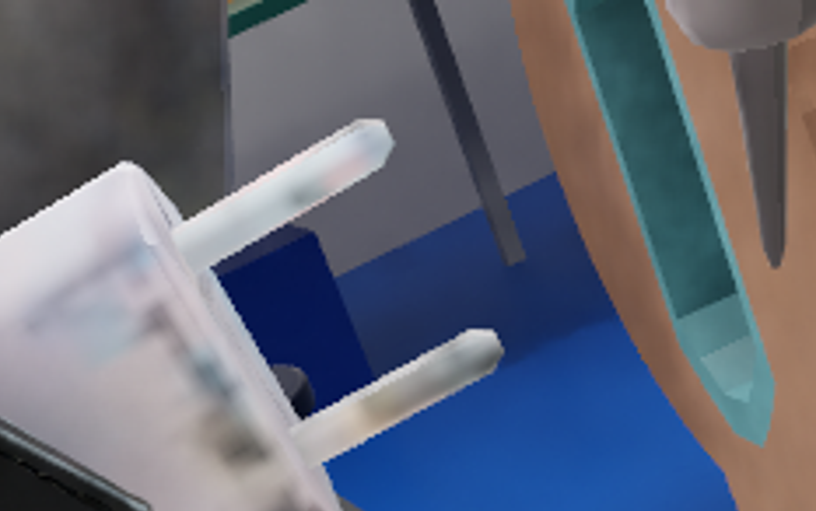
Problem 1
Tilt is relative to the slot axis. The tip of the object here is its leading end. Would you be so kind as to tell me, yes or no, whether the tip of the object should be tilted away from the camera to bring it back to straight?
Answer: Yes

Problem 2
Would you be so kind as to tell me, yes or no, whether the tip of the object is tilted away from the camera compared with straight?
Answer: No

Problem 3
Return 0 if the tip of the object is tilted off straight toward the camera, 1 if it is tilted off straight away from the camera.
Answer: 0

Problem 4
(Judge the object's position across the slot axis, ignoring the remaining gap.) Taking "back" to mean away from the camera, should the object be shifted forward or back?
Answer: forward

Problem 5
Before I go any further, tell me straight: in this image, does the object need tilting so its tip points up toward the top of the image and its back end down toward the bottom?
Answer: No

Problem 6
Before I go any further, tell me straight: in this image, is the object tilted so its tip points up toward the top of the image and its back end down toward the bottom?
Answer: Yes

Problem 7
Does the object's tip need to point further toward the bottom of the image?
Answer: Yes

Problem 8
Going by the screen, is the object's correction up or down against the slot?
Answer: The correction is down on the screen.

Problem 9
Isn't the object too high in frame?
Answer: Yes
